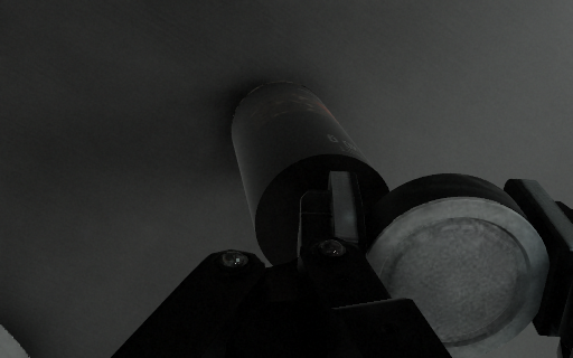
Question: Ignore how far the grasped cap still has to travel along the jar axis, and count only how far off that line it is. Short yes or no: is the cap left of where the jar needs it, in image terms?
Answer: No
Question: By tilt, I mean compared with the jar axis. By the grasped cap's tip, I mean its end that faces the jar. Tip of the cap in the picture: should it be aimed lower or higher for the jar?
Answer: lower
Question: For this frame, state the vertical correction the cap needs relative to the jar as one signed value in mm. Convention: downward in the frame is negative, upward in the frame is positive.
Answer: -8.3 mm
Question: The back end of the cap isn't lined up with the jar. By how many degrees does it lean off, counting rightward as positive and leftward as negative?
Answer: -8°
